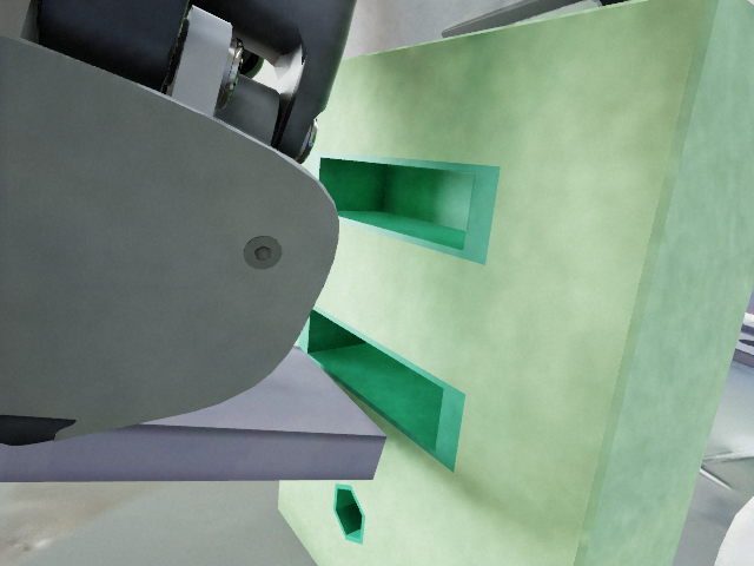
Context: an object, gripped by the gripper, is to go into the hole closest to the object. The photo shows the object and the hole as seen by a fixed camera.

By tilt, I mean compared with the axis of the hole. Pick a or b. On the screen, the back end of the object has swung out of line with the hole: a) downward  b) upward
b
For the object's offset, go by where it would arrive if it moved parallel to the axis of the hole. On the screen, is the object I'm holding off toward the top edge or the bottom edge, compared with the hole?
bottom
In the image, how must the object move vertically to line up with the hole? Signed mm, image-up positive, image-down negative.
+6.0 mm
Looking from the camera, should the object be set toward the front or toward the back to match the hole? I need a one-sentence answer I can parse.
It should be set toward the front.
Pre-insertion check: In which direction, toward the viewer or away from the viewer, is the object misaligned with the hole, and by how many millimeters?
Away from the viewer, 4.3 mm
